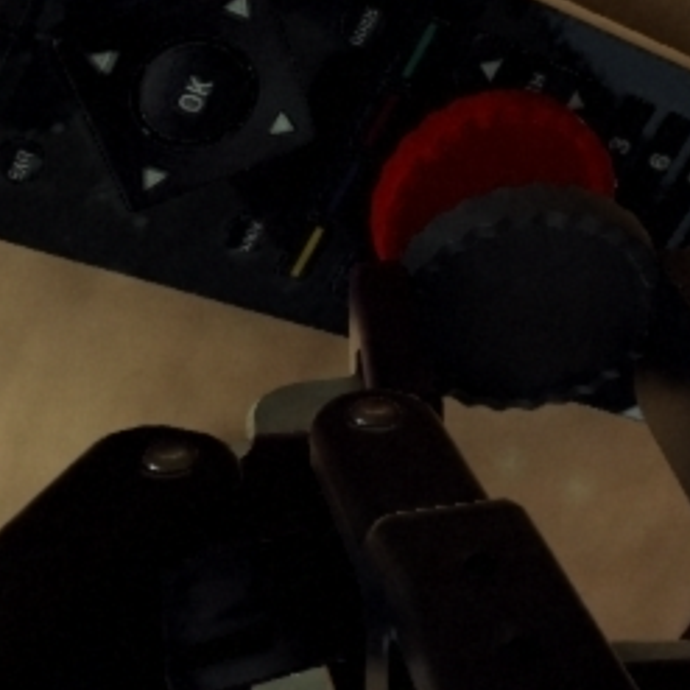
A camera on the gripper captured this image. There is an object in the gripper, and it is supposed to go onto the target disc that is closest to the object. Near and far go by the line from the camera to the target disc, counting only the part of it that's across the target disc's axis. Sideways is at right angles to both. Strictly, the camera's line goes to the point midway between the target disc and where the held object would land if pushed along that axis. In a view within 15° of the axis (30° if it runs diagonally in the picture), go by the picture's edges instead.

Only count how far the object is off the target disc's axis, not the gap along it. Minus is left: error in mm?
-2.9 mm
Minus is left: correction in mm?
2.9 mm
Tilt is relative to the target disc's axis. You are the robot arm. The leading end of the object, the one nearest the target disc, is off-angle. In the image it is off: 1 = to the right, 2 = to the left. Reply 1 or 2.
1
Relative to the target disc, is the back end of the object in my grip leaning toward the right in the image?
No
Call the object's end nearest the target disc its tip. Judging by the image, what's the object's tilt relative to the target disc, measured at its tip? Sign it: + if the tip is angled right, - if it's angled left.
16°
